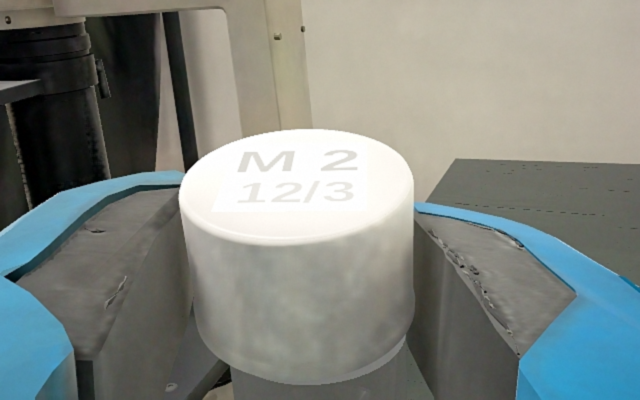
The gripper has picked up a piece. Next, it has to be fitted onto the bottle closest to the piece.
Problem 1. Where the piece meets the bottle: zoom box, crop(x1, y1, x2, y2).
crop(150, 20, 530, 400)
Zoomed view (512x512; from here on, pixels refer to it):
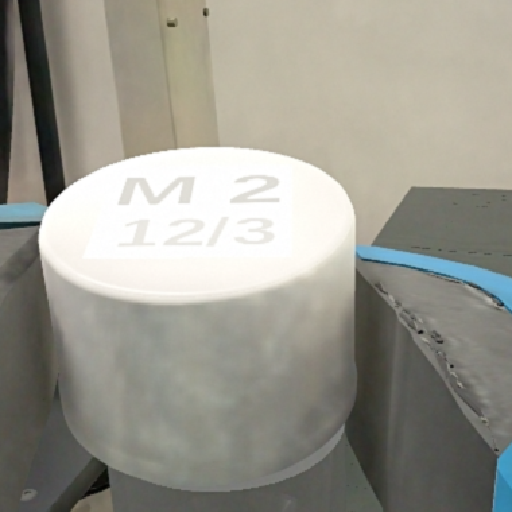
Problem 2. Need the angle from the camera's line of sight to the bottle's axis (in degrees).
59.4 degrees
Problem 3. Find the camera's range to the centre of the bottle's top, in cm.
13.1 cm
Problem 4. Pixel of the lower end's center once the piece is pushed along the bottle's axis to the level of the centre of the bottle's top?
(213, 427)
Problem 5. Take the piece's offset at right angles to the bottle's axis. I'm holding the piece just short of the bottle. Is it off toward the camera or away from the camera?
It's off toward the camera.
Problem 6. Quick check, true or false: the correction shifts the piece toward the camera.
False
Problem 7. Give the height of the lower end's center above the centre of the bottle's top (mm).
8.2 mm
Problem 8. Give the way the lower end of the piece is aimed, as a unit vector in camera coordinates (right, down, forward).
[0.05, 0.86, 0.51]
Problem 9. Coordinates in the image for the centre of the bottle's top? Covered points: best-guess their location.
(224, 420)
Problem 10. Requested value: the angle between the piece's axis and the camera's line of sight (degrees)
51.1 degrees
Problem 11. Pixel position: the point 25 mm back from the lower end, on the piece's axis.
(197, 222)
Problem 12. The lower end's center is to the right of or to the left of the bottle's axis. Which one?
left
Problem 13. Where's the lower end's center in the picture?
(209, 377)
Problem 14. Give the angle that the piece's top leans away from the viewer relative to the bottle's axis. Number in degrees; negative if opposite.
-11.1
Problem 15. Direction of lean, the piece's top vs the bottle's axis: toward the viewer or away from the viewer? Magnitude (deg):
toward, 11.1 degrees
